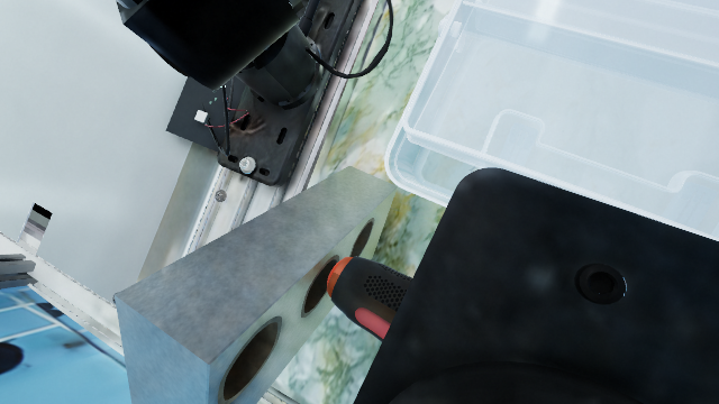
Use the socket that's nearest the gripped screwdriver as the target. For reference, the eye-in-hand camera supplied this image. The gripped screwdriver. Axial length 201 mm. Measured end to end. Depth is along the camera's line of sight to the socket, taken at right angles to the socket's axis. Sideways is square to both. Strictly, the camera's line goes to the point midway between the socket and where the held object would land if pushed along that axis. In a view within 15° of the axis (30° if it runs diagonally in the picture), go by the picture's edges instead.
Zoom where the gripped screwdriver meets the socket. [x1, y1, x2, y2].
[270, 170, 440, 340]
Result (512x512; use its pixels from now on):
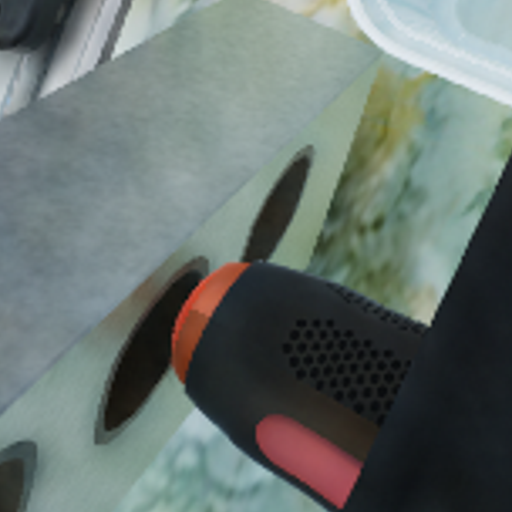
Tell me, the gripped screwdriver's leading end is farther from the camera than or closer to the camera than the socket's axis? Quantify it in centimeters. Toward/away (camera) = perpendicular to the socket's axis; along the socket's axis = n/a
Closer, 1.39 cm
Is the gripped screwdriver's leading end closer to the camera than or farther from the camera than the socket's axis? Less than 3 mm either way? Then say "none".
Closer
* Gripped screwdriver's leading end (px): (189, 307)
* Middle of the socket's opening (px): (154, 348)
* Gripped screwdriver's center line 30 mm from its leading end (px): (359, 404)
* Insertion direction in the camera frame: [-0.87, -0.41, 0.27]
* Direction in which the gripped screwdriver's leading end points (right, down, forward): [-0.86, -0.42, 0.28]
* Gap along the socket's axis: 0.54 cm
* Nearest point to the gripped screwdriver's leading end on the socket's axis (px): (181, 364)
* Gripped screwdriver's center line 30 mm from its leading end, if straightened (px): (361, 402)
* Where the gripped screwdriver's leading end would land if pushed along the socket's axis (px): (160, 291)
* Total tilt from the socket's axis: 1.0 deg
